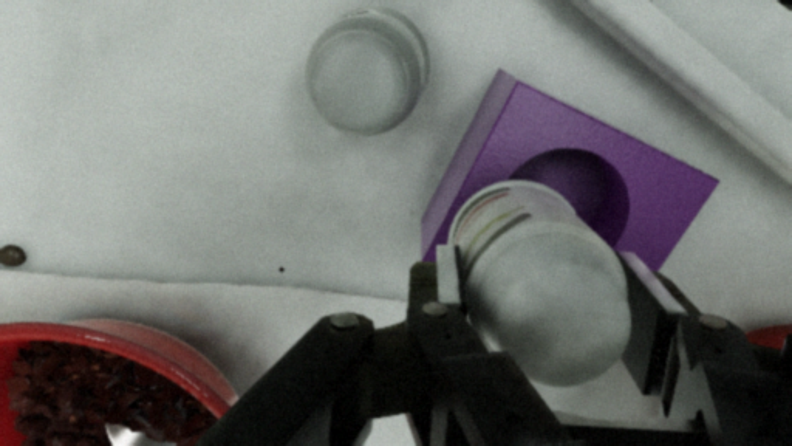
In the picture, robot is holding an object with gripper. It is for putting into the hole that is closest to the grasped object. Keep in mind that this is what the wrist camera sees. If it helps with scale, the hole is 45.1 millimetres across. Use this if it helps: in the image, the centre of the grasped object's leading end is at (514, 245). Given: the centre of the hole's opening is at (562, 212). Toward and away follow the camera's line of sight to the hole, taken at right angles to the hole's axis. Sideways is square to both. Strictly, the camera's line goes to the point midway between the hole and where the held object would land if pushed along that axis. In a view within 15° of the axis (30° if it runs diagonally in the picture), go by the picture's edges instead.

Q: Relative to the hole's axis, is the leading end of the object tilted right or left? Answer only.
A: Left

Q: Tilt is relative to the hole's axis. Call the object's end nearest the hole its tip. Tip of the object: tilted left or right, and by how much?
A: Left by 3°

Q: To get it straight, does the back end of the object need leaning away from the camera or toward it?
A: Away from the camera

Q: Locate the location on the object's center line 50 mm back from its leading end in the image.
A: (546, 298)

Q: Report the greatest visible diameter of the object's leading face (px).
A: 135 px

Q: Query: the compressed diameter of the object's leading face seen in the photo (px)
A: 128 px

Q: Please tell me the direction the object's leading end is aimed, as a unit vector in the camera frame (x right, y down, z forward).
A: [0.04, -0.22, 0.97]

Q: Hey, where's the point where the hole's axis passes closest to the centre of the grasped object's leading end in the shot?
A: (570, 224)

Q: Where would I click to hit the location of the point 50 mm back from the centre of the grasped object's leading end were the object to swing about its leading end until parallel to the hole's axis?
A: (545, 320)

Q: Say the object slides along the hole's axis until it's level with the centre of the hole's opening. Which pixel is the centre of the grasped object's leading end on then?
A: (509, 232)
